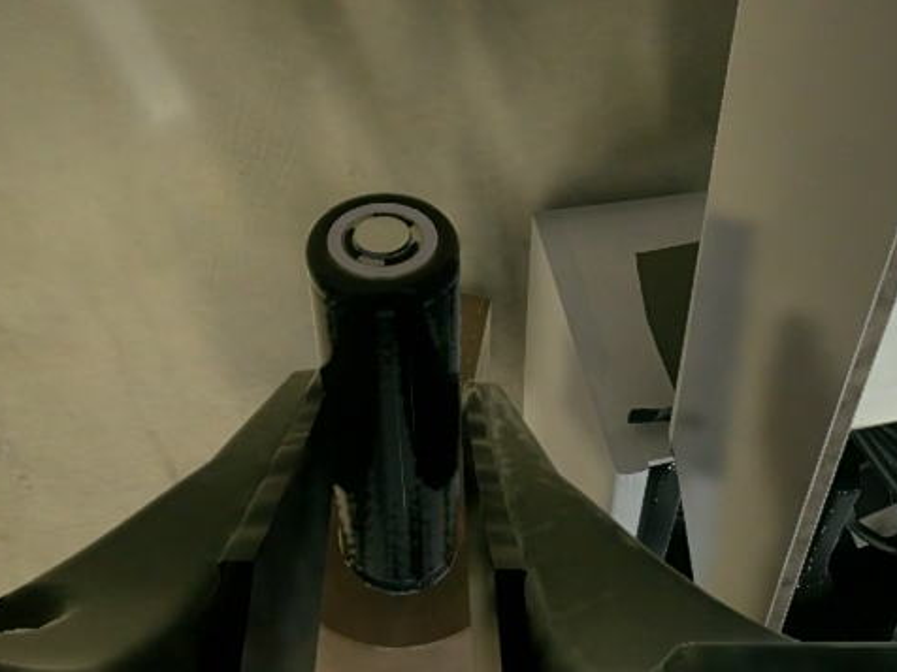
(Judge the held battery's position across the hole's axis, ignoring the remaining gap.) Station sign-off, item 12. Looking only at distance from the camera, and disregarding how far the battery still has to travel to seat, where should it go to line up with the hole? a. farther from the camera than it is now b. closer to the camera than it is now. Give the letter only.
a

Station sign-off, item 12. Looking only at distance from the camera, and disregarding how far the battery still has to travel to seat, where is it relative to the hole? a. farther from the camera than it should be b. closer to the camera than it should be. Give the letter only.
b
